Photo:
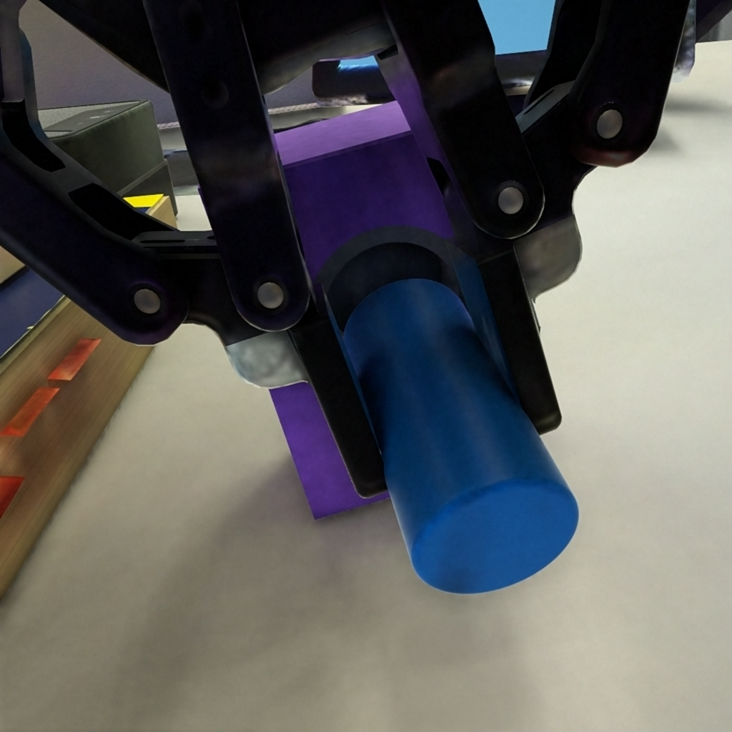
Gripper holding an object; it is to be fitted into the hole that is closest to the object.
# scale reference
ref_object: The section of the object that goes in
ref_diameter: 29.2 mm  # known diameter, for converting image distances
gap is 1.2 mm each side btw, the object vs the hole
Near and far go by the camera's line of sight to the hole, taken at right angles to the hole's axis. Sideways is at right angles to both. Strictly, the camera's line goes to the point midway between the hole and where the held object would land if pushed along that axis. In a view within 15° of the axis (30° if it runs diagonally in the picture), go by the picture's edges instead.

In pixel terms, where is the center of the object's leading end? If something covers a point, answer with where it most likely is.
(404, 331)
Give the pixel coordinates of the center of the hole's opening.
(392, 308)
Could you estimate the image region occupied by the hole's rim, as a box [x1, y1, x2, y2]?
[324, 241, 458, 368]
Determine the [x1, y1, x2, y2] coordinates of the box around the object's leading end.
[342, 276, 465, 381]
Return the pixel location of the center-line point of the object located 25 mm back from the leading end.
(436, 402)
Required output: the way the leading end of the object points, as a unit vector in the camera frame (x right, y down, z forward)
[-0.21, -0.61, 0.76]
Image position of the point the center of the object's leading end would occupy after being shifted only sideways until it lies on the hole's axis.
(395, 314)
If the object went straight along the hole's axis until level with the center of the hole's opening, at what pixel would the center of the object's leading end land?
(401, 325)
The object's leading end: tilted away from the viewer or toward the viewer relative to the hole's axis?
Toward
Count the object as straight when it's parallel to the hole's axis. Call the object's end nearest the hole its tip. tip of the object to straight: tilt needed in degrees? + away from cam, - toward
+10.9°
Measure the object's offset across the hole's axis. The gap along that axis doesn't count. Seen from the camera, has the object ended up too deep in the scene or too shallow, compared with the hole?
Too deep
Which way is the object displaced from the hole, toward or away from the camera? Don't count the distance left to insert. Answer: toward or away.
away
